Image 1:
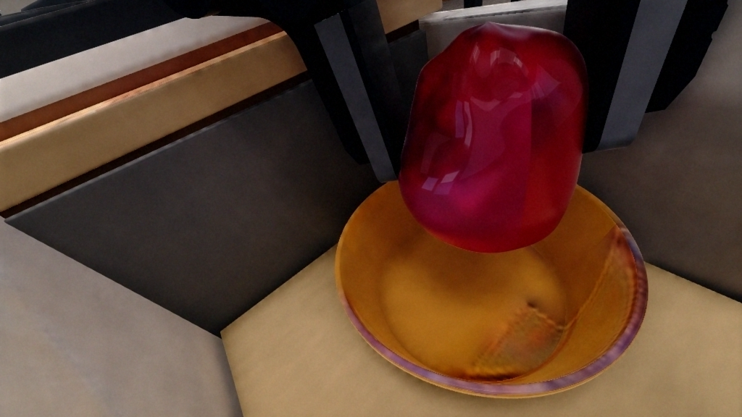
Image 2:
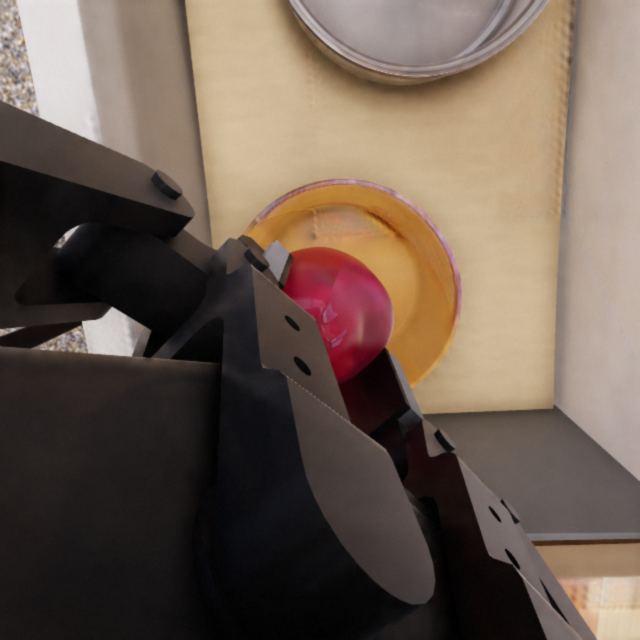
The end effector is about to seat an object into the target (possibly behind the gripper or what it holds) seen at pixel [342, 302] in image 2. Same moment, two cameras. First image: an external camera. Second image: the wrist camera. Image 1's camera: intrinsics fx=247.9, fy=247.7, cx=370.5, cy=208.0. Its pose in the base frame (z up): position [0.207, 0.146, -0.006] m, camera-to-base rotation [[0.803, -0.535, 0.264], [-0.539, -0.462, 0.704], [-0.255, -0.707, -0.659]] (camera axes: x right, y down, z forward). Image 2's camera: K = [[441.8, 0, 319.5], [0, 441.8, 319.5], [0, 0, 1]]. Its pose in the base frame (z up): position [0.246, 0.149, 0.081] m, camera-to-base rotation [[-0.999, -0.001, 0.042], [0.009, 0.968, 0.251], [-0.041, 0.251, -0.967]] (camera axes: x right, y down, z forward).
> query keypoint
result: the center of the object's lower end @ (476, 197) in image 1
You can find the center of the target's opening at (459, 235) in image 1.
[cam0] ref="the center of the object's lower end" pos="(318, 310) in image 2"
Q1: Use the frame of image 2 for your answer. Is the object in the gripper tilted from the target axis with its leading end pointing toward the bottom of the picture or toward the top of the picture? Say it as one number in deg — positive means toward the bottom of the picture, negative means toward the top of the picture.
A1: 0
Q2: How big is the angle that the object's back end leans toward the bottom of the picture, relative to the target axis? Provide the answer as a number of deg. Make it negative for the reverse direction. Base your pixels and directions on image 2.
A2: 0
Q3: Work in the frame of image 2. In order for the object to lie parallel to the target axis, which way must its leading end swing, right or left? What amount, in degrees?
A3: Left, 5°
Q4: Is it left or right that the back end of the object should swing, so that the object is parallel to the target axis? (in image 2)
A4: Right
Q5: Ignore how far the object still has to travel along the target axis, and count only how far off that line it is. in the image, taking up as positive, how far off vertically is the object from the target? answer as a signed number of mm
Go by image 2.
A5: -1 mm
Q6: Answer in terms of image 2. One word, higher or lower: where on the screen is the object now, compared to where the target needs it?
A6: lower
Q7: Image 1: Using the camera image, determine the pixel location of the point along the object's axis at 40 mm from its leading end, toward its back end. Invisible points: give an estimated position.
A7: (493, 36)
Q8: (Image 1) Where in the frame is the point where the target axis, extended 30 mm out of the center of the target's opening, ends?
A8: (457, 153)
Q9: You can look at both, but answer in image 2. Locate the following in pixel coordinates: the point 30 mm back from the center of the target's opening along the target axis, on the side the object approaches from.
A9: (343, 324)
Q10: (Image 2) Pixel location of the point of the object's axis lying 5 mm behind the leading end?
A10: (316, 314)
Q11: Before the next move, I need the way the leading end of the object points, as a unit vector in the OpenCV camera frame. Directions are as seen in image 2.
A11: [0.13, -0.25, 0.96]
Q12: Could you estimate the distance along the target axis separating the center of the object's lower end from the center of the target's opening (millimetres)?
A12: 10 mm
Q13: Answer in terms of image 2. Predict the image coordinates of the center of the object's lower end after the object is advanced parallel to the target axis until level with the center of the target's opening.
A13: (319, 304)
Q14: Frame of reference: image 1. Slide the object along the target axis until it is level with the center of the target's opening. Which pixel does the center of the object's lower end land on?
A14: (475, 220)
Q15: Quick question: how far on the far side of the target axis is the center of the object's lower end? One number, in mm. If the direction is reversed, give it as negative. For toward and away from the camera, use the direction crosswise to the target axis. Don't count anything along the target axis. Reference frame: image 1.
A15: 7
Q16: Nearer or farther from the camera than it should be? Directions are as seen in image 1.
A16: farther
